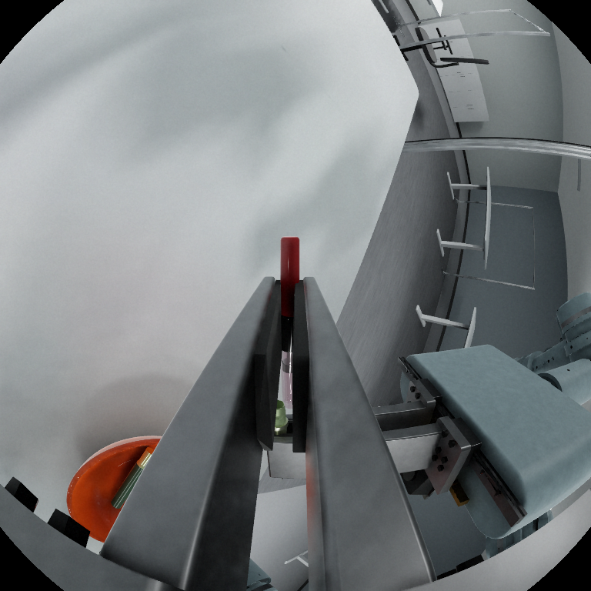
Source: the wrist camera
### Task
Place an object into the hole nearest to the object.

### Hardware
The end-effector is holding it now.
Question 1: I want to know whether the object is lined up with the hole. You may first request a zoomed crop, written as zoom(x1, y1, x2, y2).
zoom(230, 330, 340, 440)
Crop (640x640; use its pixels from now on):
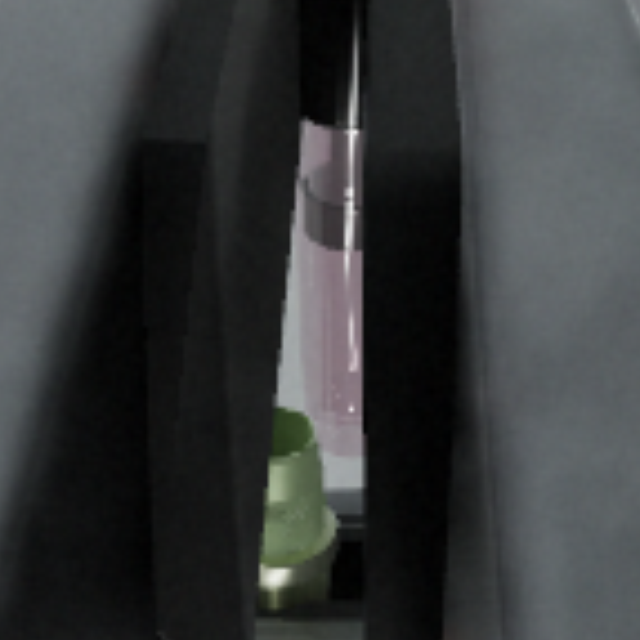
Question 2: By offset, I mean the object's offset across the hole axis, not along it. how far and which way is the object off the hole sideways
7 mm right
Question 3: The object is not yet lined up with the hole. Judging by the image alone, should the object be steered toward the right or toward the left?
Toward the left
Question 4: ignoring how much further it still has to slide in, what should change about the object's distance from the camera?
make it farther
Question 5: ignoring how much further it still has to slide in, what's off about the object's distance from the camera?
it's too close
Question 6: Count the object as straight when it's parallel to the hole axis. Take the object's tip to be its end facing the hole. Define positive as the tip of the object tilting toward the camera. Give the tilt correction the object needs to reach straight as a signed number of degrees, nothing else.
5
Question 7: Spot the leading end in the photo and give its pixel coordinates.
[351, 434]
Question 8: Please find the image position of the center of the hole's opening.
[268, 432]
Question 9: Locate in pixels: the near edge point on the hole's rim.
[267, 458]
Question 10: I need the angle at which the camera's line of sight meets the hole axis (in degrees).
53
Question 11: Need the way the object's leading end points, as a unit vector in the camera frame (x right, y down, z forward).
[0.00, 0.95, 0.31]
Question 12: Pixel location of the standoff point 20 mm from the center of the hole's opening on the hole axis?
[262, 223]
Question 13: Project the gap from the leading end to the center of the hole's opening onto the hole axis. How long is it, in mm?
6 mm
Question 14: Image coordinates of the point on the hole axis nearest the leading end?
[266, 376]
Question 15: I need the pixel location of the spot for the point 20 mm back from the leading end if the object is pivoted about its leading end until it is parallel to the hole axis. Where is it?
[351, 207]
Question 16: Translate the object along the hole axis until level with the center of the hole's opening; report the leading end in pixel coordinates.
[351, 492]
